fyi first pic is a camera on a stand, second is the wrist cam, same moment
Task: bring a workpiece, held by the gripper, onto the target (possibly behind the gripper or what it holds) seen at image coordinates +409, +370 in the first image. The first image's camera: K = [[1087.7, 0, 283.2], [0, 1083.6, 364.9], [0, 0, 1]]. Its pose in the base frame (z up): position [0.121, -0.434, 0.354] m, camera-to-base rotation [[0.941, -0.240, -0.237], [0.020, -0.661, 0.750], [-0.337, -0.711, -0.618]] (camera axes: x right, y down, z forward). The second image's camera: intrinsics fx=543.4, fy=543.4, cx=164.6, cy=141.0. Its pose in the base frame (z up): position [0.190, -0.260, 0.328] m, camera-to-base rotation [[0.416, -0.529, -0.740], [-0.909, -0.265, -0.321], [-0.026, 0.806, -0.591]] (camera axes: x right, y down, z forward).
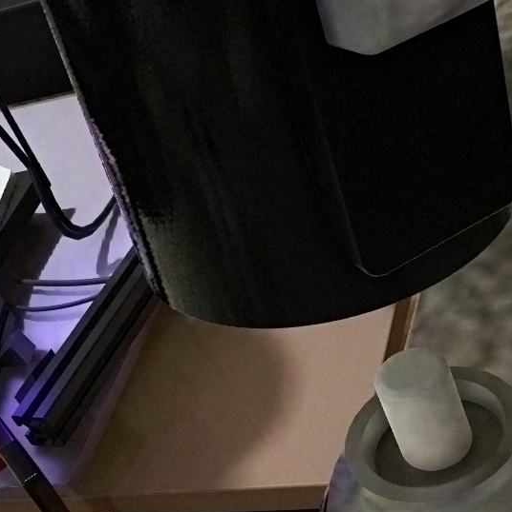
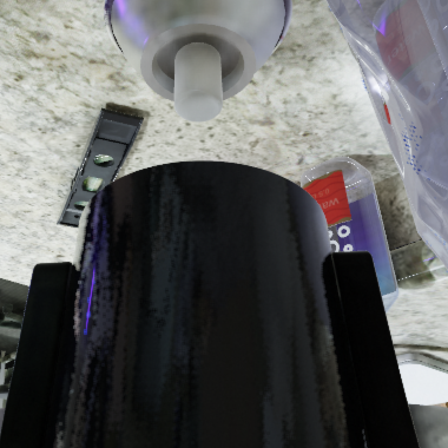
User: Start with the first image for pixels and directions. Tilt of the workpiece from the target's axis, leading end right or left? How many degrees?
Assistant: 5.8° left

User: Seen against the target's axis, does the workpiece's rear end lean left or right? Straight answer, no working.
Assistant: Right

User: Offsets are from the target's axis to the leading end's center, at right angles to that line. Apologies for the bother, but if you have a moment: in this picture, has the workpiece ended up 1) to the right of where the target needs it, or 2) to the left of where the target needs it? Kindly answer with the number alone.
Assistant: 2

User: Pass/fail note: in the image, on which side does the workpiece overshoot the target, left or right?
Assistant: Left

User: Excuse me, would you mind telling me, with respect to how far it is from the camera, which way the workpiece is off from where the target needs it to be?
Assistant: Too near the camera

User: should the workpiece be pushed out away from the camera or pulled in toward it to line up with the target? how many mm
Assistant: pushed out away from the camera, 1 mm

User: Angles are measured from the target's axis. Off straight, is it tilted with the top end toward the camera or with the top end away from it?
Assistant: Top away

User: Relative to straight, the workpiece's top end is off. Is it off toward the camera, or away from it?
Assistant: away

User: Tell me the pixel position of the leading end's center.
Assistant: [326, 211]

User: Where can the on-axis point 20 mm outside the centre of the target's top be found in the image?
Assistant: [372, 272]

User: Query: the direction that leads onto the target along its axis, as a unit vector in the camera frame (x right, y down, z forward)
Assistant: [0.34, 0.71, 0.62]

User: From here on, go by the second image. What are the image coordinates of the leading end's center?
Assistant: [201, 239]

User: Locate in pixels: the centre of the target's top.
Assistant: [198, 109]

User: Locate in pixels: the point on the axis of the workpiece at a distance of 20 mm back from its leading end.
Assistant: [202, 330]

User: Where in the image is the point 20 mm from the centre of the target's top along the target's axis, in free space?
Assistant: [199, 178]

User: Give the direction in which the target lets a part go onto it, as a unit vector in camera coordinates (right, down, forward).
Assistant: [0.03, -0.81, 0.59]

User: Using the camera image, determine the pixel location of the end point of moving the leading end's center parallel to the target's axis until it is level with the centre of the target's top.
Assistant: [199, 117]

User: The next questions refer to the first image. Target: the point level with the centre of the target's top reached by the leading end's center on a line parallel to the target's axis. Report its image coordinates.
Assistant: [393, 381]

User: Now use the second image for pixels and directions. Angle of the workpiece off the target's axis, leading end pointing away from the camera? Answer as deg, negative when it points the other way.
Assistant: +6.2

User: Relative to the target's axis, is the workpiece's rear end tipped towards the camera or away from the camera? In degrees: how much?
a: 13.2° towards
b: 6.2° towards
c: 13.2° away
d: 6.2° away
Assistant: b
